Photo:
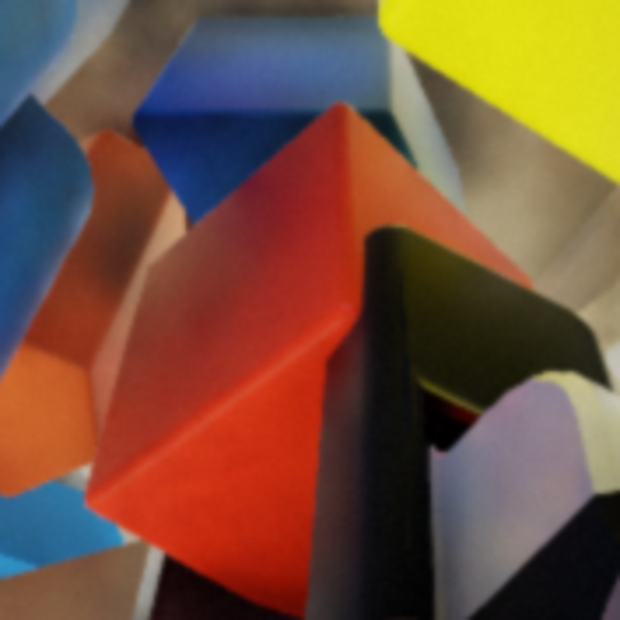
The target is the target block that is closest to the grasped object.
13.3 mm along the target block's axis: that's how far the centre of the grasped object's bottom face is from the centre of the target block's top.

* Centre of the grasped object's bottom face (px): (341, 272)
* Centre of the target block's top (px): (320, 220)
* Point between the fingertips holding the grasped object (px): (366, 421)
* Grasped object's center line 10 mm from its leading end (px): (337, 329)
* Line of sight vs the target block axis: 29 deg
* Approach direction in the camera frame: [0.00, -0.47, 0.88]
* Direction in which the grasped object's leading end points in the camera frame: [-0.01, -0.49, 0.87]
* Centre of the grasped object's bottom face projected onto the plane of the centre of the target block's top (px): (346, 213)
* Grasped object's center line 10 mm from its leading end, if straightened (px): (337, 327)
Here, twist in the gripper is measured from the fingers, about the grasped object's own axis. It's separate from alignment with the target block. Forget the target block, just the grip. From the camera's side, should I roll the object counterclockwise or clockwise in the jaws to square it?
counterclockwise
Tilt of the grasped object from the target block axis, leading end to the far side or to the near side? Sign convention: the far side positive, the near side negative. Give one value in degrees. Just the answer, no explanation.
-2
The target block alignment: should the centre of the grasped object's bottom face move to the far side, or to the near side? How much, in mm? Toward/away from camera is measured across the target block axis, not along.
1.3 mm to the far side
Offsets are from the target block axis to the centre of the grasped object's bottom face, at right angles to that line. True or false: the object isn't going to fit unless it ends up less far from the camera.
False
